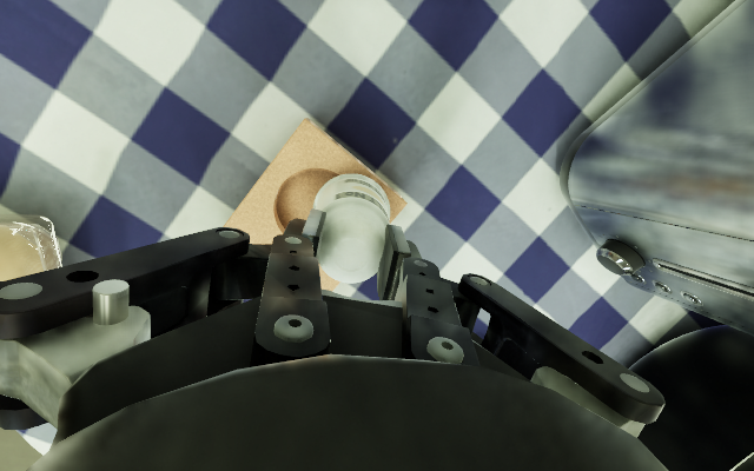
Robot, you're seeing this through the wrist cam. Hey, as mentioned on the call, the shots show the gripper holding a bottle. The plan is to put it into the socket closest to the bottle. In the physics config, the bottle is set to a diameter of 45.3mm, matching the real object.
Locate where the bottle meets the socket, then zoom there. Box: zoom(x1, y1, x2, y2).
zoom(230, 100, 510, 380)
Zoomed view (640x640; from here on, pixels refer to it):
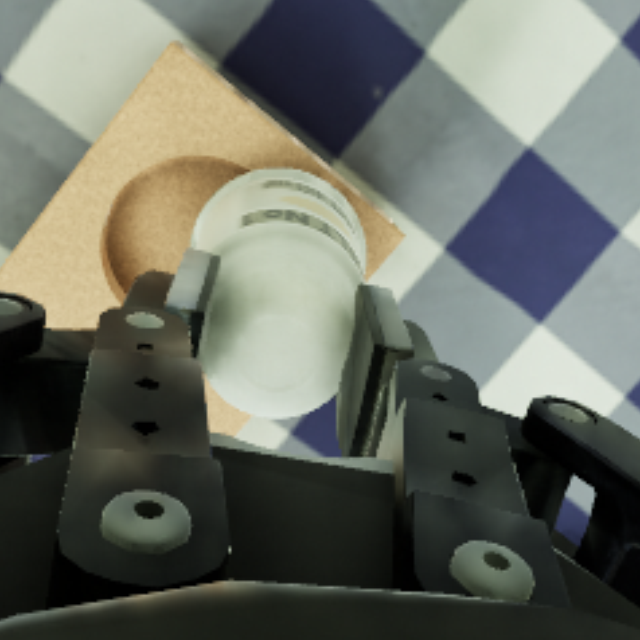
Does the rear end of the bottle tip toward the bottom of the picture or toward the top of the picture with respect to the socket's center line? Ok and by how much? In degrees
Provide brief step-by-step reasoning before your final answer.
Leading end at (278, 254)
50 mm back along its center line: (277, 315)
If it were straight, that would be at (295, 317)
The difference has a component of 3.0 px toward the top of the picture
At about 4.68 px/mm, that's 3.0 / 4.68 = 0.6 mm
Its rear end leans asin(0.6 / 50) = 1° that way, so its leading end points toward the bottom of the picture
So: up, 1 deg
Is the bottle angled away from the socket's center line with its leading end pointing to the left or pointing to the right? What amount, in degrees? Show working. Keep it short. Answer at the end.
Leading end at (278, 254)
50 mm back along its center line: (277, 315)
If it were straight, that would be at (295, 317)
The difference has a component of 17.7 px to the left
At about 4.96 px/mm, that's 17.7 / 4.96 = 3.6 mm
Its rear end leans asin(3.6 / 50) = 4° that way, so its leading end points to the right
So: right, 4 deg
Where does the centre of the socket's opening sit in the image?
(199, 252)
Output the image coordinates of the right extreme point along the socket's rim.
(295, 249)
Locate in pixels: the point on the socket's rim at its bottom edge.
(204, 342)
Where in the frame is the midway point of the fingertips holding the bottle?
(278, 313)
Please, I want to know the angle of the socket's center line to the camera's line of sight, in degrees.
15 deg
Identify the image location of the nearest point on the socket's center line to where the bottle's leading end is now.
(199, 254)
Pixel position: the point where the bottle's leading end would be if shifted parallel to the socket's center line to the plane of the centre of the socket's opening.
(278, 252)
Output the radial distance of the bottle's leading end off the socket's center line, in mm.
20.4 mm
